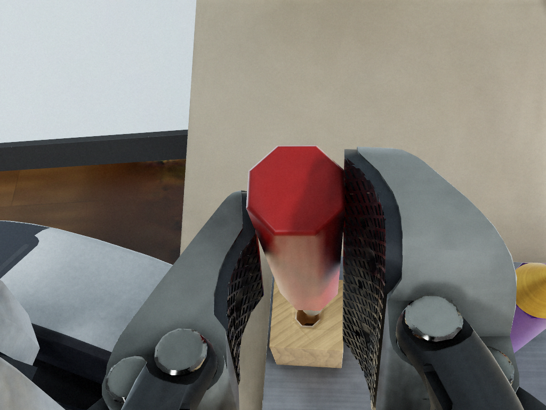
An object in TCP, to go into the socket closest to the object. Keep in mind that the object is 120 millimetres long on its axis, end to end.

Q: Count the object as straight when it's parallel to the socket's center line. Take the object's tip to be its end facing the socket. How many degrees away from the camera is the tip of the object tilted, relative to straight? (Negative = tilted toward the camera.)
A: 7°

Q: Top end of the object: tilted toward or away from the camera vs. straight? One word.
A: toward

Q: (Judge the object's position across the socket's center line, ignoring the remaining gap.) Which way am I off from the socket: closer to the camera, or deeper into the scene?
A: Closer to the camera.

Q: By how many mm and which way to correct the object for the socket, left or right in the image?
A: 2.2 mm left
